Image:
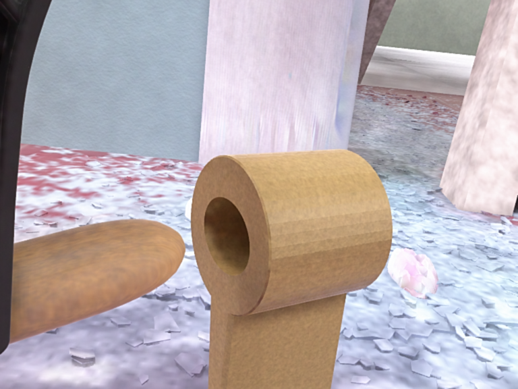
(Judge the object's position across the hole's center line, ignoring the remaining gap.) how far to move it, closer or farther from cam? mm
farther, 9.8 mm
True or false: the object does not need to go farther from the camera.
False
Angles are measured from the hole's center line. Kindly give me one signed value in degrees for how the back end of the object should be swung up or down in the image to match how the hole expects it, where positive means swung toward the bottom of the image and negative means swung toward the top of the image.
-8°
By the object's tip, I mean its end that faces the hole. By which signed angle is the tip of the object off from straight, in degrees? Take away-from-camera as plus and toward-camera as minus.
-3°
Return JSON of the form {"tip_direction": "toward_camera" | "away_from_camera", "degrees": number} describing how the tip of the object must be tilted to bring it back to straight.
{"tip_direction": "away_from_camera", "degrees": 3}
